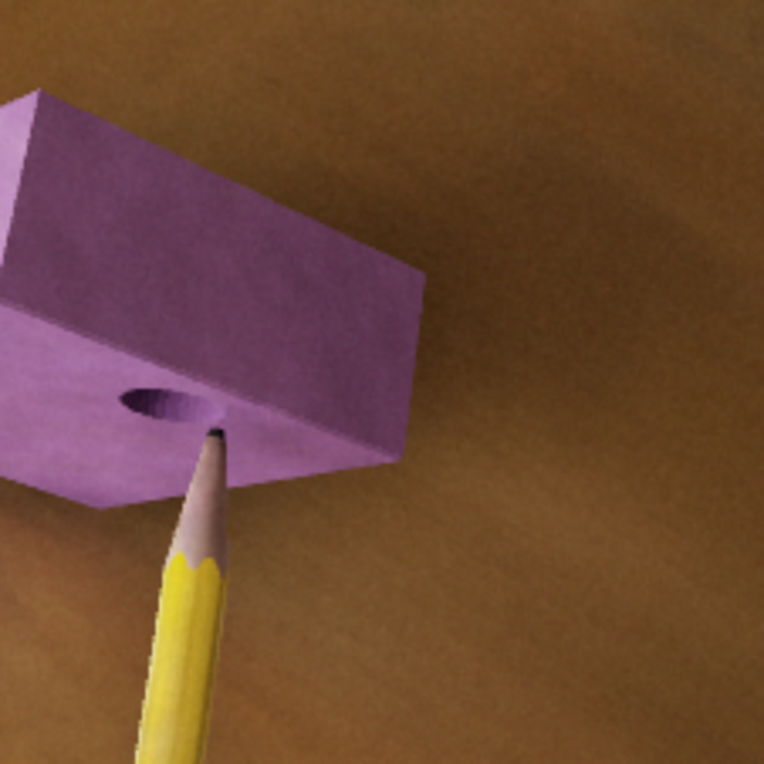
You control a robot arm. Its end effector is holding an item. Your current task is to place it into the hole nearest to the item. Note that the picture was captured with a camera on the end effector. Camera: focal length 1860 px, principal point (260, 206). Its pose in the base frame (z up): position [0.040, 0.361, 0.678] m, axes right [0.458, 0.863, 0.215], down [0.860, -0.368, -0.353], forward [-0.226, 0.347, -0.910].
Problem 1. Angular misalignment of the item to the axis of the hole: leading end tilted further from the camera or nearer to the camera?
further
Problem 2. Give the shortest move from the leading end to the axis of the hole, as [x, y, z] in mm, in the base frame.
[-3.2, -4.3, -0.4]
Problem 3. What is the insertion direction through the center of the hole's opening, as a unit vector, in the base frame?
[-0.80, 0.60, 0.00]
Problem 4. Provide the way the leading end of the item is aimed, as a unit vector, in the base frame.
[-0.80, 0.60, -0.07]
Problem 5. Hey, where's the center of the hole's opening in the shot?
(172, 406)
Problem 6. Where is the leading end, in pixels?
(217, 427)
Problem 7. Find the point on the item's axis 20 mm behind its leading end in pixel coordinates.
(190, 602)
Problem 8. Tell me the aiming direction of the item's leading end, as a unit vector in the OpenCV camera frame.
[0.14, -0.88, 0.45]
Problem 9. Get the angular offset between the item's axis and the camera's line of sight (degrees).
70°
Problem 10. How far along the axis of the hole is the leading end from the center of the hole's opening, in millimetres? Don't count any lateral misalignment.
1.4 mm
